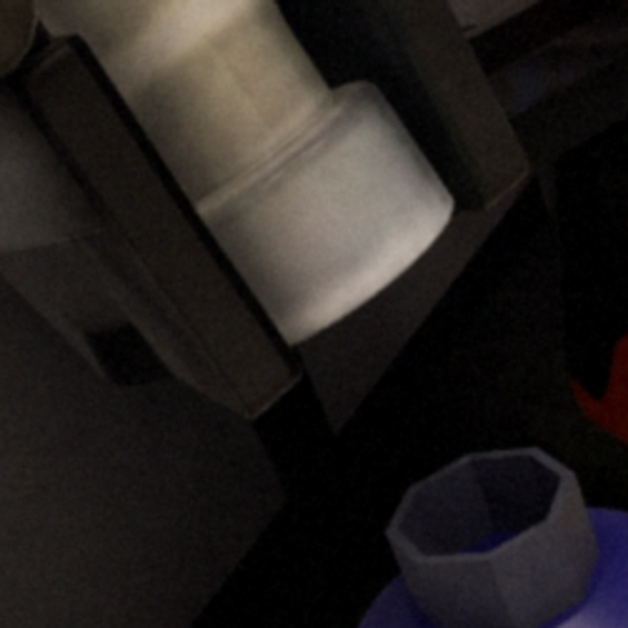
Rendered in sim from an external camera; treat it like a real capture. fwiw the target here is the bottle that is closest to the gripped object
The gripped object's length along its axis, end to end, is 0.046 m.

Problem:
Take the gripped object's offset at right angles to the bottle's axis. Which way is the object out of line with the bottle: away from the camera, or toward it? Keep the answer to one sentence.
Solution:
It is out of line away from the camera.
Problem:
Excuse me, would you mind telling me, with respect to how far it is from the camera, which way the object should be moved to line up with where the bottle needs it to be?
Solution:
Nearer the camera
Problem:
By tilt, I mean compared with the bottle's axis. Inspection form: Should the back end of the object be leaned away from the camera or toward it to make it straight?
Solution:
The back end should be leaned 5° toward the camera.
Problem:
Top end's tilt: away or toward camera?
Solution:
away
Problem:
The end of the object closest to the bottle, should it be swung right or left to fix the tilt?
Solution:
It should be swung left.
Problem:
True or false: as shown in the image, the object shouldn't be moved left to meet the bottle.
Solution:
True
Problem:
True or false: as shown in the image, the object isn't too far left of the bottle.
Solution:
False
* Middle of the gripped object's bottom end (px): (339, 276)
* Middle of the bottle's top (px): (478, 503)
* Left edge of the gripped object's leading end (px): (230, 351)
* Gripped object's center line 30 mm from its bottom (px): (170, 31)
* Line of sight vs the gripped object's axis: 76°
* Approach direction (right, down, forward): [0.35, 0.80, 0.49]
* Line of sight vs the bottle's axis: 57°
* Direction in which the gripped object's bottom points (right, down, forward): [0.56, 0.74, 0.38]
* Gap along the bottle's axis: 32.6 mm
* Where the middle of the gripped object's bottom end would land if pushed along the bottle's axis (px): (434, 514)
